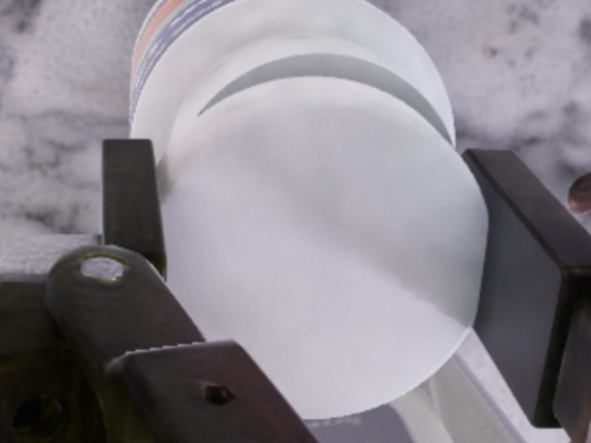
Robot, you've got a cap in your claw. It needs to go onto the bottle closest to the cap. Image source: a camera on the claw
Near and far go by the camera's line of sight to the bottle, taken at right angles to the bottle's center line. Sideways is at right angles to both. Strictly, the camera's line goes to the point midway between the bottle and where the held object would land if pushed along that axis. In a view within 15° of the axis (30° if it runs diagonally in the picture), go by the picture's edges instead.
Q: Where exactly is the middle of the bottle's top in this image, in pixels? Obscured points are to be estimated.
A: (314, 195)
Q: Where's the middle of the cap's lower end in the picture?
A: (302, 235)
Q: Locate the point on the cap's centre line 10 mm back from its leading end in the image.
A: (315, 264)
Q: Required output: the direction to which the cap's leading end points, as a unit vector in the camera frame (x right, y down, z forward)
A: [0.03, -0.29, 0.96]
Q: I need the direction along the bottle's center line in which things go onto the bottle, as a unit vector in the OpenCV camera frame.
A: [0.06, -0.23, 0.97]
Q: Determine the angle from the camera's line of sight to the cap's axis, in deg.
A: 24.5
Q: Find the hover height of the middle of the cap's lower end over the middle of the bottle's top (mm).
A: 2.2
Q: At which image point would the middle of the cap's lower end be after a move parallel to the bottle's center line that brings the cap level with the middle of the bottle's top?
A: (300, 230)
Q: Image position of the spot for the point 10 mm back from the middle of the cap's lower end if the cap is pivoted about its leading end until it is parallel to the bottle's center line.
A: (313, 259)
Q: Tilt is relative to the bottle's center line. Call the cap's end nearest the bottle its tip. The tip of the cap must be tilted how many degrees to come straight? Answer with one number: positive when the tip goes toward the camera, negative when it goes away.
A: -4.1°
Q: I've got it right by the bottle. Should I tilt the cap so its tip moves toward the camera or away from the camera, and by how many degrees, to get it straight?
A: Tip away from the camera, 4.1°
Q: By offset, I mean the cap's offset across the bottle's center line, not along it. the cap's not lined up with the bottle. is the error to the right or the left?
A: to the left
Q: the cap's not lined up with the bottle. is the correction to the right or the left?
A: to the right
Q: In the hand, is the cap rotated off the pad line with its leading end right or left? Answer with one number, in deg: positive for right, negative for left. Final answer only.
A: 0.8
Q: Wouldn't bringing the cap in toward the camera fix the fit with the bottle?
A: Yes
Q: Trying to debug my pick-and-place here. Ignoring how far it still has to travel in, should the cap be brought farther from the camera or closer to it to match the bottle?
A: Closer
